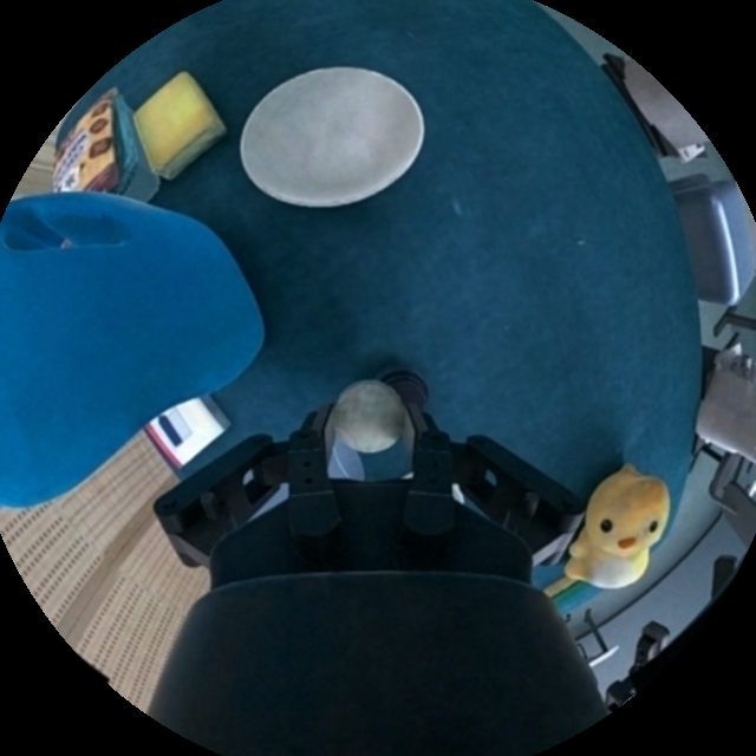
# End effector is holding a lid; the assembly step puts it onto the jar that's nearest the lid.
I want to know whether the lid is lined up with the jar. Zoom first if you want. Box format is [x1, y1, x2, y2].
[260, 290, 480, 510]
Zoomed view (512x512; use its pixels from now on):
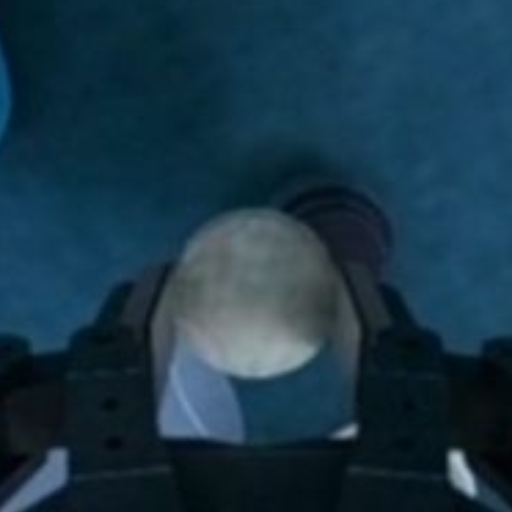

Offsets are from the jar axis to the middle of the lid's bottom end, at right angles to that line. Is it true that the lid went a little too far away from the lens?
No

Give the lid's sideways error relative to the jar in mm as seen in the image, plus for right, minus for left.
-22 mm

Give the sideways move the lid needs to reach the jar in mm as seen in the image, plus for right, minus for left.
+22 mm

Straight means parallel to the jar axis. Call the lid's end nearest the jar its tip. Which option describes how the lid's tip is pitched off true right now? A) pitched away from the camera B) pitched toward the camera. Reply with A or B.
A

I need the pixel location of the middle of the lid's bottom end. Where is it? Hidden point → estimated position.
(255, 287)

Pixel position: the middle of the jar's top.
(332, 262)

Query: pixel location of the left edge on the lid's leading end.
(175, 297)

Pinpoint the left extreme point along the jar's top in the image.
(274, 269)

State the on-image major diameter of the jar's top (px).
117

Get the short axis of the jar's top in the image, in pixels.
107

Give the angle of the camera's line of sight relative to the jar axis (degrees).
23

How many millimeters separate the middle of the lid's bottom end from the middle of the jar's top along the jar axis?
29 mm

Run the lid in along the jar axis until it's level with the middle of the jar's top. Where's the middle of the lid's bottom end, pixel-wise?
(256, 246)

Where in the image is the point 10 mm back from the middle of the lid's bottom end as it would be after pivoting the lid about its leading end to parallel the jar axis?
(254, 305)
